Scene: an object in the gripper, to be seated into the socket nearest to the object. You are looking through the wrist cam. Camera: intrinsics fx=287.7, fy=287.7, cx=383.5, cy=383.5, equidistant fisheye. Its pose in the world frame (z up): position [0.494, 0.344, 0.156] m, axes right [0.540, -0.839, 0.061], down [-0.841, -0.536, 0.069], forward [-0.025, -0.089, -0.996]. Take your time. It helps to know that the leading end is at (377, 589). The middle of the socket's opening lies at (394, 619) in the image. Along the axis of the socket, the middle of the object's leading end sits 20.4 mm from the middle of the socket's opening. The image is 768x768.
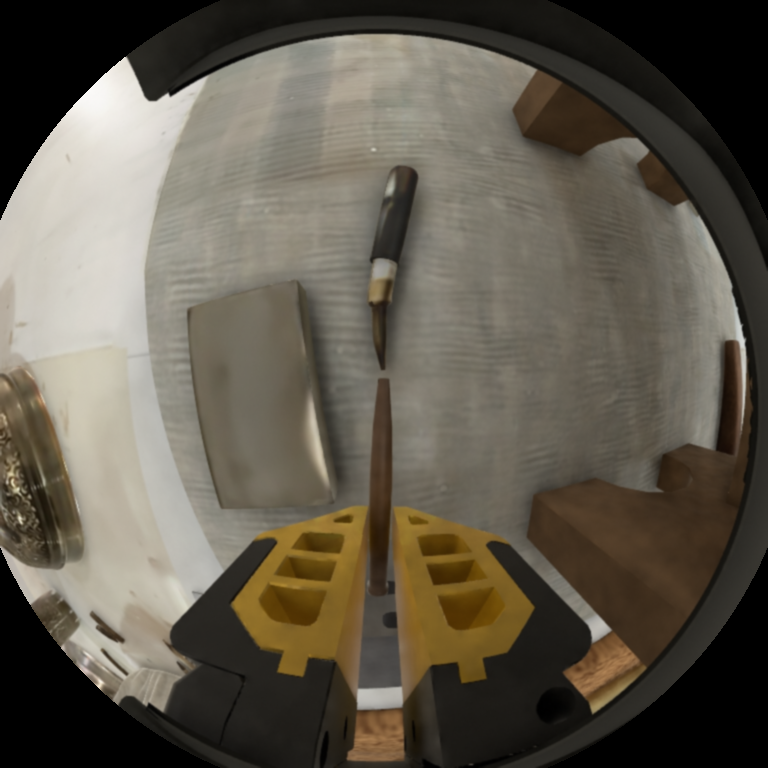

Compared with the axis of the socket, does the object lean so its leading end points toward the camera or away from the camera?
away
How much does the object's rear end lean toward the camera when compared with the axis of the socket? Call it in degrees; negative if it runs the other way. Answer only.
+10
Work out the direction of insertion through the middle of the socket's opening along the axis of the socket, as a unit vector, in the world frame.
[-0.85, -0.52, 0.00]
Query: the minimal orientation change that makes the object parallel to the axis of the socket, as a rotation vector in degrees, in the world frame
[-5, 9, 0]
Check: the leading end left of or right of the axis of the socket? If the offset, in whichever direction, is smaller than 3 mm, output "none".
left
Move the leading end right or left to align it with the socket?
right
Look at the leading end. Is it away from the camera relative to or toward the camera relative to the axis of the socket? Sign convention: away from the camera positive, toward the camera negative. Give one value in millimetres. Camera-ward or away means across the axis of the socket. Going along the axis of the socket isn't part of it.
-0.3
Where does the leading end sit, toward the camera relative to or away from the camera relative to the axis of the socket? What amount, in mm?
0.3 mm toward
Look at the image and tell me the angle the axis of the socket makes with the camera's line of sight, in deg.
39
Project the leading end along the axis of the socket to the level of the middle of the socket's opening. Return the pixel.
(377, 619)
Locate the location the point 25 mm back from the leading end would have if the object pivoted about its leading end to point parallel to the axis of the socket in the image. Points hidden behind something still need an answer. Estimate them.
(378, 542)
